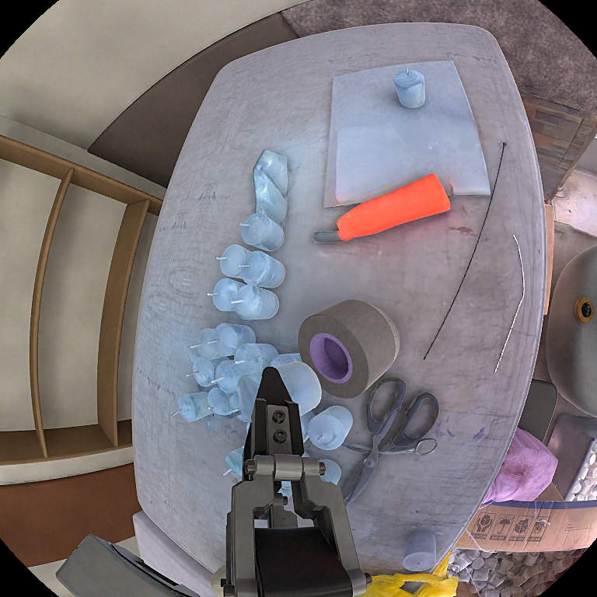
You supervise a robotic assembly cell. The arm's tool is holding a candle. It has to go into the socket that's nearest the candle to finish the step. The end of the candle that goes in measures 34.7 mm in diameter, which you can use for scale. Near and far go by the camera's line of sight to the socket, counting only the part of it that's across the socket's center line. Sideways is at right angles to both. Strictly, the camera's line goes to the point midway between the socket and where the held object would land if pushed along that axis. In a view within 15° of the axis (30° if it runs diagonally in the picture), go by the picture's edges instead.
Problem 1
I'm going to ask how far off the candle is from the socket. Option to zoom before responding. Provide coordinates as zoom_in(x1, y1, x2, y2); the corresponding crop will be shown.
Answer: zoom_in(150, 260, 380, 490)
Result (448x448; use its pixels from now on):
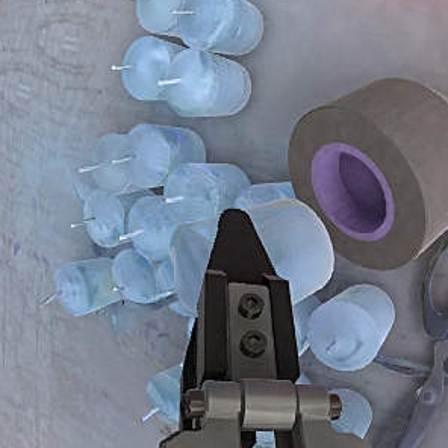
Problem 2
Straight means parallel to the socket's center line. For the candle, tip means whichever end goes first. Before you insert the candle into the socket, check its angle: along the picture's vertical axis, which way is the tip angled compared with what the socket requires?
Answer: Down
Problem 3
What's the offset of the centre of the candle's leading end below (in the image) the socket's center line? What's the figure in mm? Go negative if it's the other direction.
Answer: 5.5
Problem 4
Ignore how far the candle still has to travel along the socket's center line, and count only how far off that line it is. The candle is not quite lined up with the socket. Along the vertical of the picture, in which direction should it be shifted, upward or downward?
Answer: Upward
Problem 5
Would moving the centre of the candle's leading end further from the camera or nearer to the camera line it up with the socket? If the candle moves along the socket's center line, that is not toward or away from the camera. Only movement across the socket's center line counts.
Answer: further
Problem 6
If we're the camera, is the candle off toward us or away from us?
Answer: toward us
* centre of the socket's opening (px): (350, 193)
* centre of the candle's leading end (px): (301, 243)
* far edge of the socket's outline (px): (327, 208)
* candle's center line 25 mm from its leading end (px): (242, 268)
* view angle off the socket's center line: 51 deg
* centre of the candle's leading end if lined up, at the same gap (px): (285, 234)
